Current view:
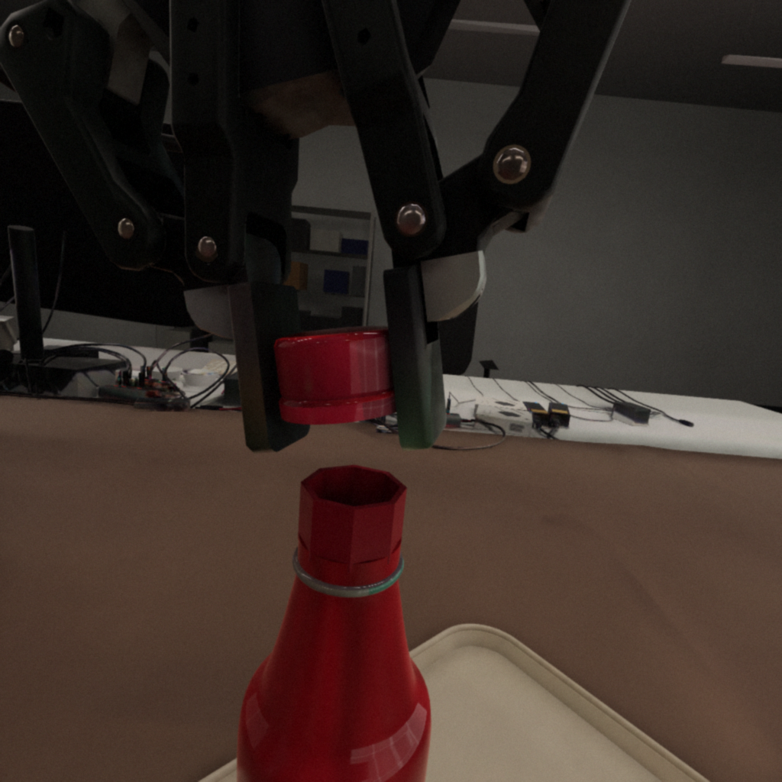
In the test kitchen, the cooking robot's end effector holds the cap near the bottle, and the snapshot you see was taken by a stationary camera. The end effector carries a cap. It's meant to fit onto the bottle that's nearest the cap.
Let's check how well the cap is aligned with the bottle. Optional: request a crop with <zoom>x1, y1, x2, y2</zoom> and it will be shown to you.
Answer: <zoom>200, 290, 450, 540</zoom>
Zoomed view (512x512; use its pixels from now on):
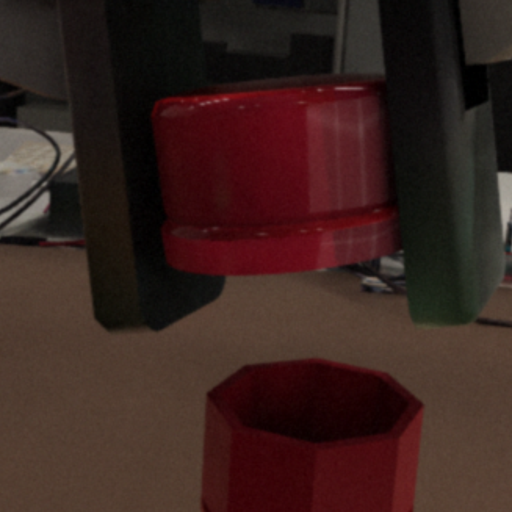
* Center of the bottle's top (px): (316,398)
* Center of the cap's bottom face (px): (299,241)
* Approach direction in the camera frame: [-0.09, 0.97, 0.21]
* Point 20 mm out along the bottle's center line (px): (329,225)
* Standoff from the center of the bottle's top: 17.0 mm
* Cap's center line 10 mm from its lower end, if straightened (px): (306,153)
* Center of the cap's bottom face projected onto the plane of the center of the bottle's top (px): (289,384)

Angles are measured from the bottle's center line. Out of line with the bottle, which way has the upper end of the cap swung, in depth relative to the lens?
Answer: Away from the lens

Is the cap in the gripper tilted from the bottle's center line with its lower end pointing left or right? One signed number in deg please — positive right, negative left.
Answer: 10.1

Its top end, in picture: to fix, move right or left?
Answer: right

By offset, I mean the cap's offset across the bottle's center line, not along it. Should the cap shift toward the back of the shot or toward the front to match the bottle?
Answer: Toward the front
